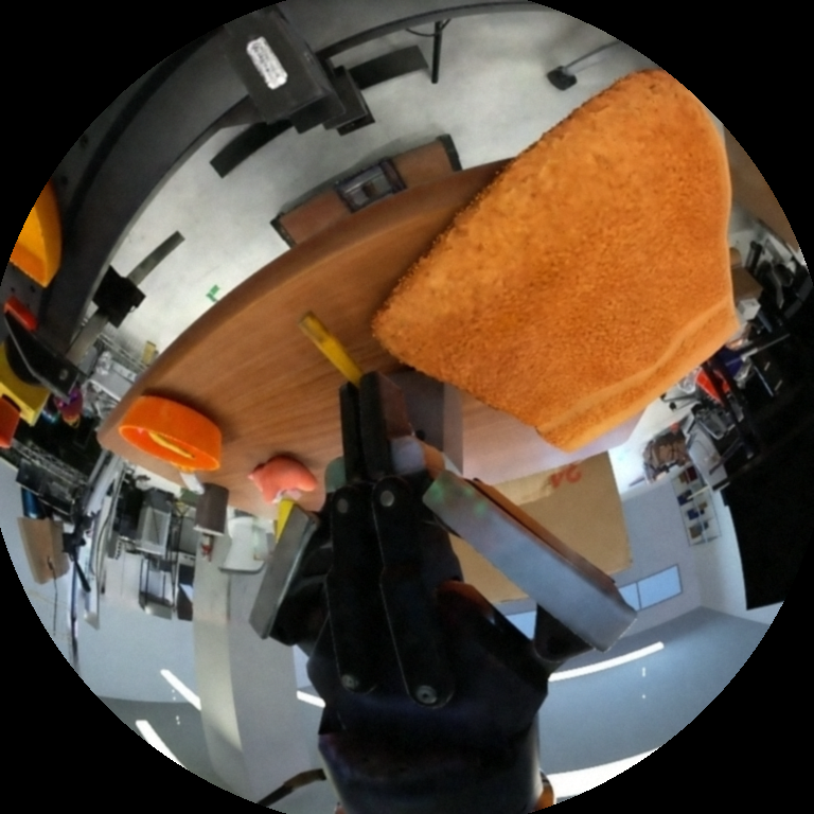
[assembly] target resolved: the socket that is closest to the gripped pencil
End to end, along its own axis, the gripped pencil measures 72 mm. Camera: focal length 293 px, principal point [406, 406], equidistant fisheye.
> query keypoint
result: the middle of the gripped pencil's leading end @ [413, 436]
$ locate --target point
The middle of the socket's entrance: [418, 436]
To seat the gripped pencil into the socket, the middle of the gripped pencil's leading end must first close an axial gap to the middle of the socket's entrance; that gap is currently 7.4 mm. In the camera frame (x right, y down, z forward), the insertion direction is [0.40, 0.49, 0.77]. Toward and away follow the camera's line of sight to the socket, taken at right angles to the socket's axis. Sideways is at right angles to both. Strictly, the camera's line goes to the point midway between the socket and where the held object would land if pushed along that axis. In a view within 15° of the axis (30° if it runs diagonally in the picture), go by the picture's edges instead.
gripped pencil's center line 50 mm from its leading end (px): [344, 362]
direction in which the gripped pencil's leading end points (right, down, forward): [0.49, 0.57, 0.66]
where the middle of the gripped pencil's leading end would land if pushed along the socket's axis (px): [419, 443]
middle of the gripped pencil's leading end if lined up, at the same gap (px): [412, 429]
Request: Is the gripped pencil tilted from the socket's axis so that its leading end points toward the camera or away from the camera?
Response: toward
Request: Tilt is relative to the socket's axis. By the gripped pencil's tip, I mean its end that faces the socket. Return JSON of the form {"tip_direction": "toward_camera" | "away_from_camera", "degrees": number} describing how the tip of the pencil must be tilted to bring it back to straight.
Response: {"tip_direction": "away_from_camera", "degrees": 10}
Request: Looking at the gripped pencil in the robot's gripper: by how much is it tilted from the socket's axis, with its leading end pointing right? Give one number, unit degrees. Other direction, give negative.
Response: 0
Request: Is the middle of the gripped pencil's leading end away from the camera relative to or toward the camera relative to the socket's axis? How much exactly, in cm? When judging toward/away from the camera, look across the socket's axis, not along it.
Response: toward, 0.30 cm
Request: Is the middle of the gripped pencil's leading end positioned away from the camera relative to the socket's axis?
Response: no
